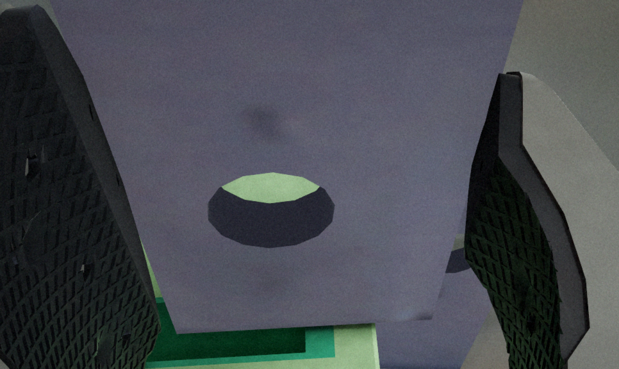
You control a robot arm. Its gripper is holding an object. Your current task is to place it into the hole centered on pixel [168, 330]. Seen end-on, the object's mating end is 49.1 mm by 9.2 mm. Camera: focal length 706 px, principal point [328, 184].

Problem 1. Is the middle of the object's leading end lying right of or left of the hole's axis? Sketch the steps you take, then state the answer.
Leading end at [304, 305], hole at [168, 330]
Gap along the axis ≈ 3.4 mm
Pushed straight in, it lands at [305, 315]
Its miss has a component of 137.0 px right
Scale that way ≈ 5.18 px/mm
Offset = 137.0 / 5.18 = 26.4 mm
So: right
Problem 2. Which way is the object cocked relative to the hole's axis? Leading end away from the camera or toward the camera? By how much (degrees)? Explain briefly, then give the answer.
Leading end at [304, 305]
50 mm back along its center line: [287, 130]
If it were straight, that would be at [280, 98]
The difference has a component of 30.1 px toward the camera
At about 4.55 px/mm, that's 30.1 / 4.55 = 6.6 mm
Its back end leans asin(6.6 / 50) = 8° that way, so its leading end points away from the camera
So: 8 degrees away
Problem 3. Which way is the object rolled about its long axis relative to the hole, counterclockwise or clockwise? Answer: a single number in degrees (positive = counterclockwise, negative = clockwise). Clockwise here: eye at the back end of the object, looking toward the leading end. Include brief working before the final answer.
Across its leading end, its midline runs from [178, 312] to [428, 298]
Matched to the hole, that would run from [178, 311] to [428, 299]
So it's rolled about 0°
So: 0
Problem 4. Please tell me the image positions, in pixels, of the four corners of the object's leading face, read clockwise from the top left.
[180, 291], [425, 277], [431, 319], [176, 334]
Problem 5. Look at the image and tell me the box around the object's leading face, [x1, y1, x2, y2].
[176, 277, 431, 334]
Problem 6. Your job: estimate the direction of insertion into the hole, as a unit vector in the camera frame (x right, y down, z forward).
[0.04, 0.71, 0.70]
